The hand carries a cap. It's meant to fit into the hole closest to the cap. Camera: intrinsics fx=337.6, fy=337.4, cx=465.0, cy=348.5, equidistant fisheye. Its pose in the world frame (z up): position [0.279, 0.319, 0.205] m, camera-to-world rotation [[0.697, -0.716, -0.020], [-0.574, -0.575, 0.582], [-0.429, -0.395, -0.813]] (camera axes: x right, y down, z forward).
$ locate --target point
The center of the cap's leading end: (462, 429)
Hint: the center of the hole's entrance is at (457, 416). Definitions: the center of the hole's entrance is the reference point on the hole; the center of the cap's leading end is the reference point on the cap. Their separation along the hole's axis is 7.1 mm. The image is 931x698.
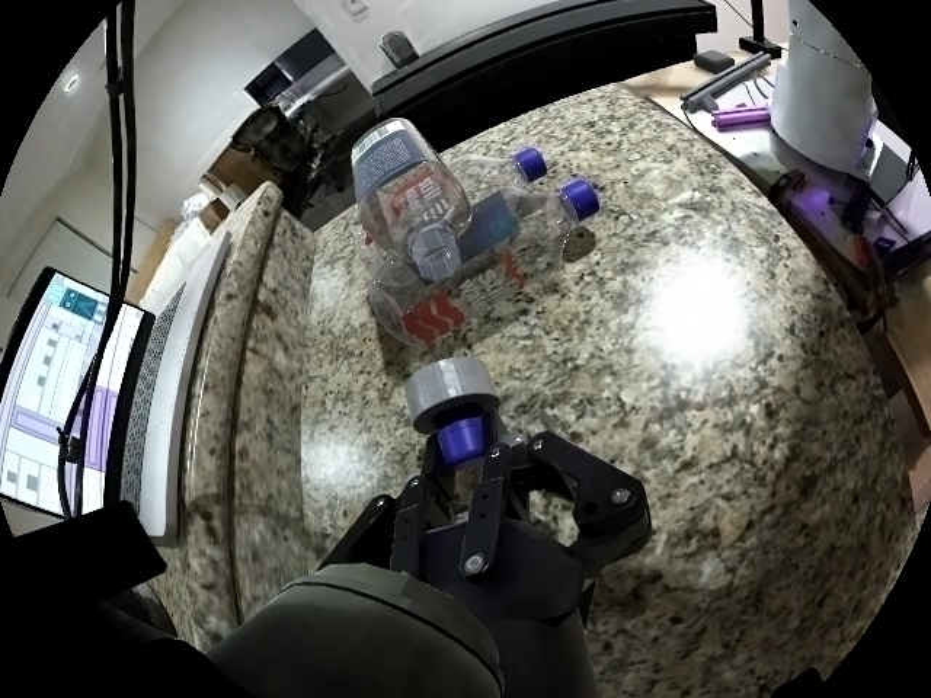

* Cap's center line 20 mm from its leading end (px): (473, 462)
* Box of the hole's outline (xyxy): [429, 402, 485, 429]
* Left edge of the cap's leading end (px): (437, 436)
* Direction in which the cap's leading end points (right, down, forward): [-0.29, -0.79, 0.53]

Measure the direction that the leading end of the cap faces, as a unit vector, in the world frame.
[0.36, 0.93, 0.00]

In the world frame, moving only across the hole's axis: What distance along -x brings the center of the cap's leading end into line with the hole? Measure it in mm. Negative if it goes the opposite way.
0

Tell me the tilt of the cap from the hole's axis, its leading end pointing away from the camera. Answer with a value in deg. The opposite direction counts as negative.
0
